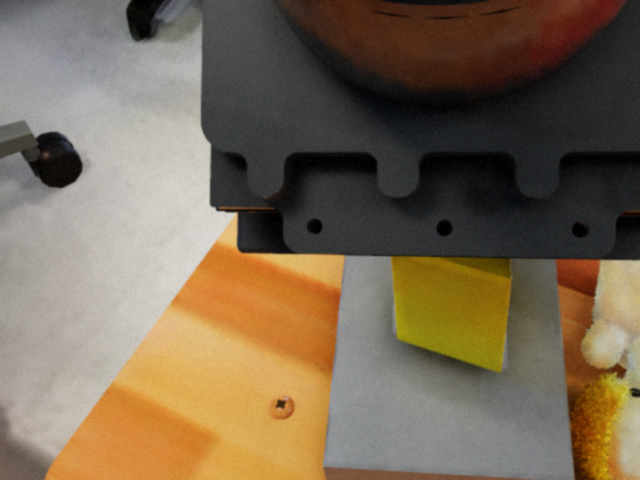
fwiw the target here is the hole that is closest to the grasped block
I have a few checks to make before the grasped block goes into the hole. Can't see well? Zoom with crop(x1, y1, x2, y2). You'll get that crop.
crop(280, 170, 590, 480)
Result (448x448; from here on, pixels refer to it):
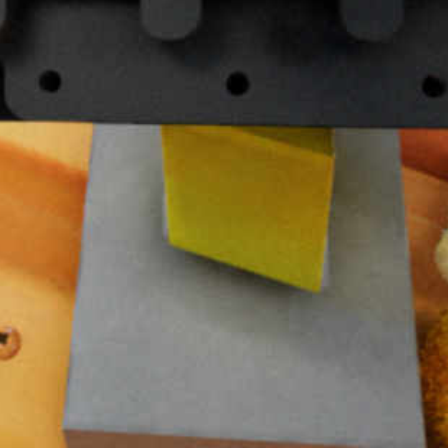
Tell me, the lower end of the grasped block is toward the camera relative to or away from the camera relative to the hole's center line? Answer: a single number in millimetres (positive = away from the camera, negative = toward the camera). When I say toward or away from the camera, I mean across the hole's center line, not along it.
-5.3
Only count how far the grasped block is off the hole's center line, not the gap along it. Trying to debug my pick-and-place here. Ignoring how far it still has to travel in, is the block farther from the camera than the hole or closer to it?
Closer
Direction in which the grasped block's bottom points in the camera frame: [0.11, 0.64, 0.76]
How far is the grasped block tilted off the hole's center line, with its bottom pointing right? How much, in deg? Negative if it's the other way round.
1
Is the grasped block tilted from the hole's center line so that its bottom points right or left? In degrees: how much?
Right, 1°
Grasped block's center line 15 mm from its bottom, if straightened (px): (245, 137)
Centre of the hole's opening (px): (244, 166)
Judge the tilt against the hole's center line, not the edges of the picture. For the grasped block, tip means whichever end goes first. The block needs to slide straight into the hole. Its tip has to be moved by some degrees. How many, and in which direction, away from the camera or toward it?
3 degrees, away from the camera.
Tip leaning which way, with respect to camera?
Toward the camera.
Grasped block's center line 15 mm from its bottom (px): (244, 133)
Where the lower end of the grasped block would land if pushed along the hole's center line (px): (243, 189)
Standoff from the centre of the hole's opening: 2.5 mm
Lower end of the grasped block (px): (243, 182)
